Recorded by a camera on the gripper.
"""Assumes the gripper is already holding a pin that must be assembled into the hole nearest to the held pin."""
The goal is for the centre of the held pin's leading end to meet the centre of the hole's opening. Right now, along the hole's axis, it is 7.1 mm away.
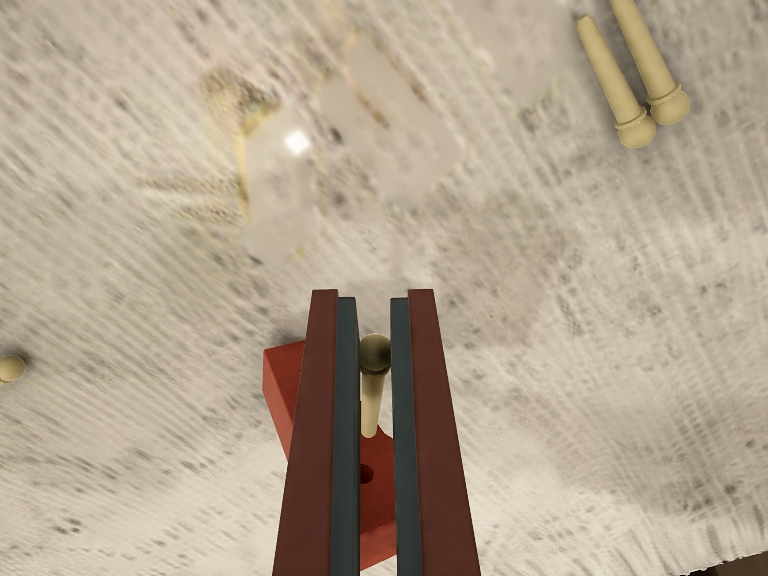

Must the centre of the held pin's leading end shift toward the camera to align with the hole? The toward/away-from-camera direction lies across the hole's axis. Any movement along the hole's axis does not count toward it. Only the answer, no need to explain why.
Yes
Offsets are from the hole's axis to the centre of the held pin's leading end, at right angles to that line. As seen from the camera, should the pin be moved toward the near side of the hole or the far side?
near
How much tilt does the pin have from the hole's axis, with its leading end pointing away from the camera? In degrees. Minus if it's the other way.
4
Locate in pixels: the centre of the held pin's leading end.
(368, 433)
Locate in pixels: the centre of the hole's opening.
(362, 473)
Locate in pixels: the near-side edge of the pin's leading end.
(366, 440)
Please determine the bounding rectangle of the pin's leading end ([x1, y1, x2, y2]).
[360, 426, 375, 440]
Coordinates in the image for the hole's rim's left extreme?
(351, 471)
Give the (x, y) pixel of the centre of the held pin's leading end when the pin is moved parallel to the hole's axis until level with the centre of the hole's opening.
(364, 453)
